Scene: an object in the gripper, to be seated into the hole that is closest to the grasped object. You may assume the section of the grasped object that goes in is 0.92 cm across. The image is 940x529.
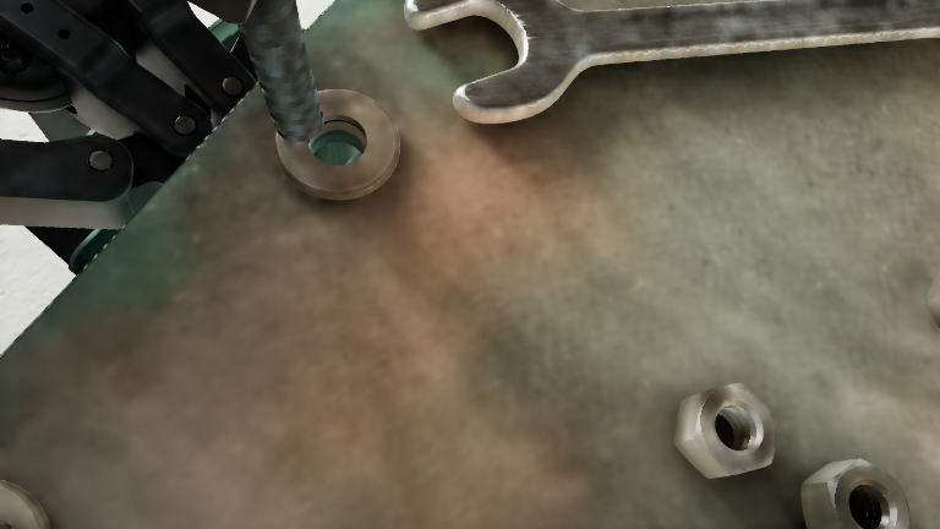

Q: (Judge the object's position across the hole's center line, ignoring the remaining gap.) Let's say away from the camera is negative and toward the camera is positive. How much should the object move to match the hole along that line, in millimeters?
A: +2 mm
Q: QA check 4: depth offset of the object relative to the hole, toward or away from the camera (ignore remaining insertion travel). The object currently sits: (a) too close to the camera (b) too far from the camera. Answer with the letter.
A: b
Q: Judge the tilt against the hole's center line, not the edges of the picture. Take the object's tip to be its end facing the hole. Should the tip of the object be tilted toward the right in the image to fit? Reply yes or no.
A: no
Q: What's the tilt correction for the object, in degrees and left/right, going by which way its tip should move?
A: 8° left
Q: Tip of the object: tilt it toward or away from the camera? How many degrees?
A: Away, 6°
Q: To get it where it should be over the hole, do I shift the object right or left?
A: right
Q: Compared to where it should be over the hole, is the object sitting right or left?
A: left
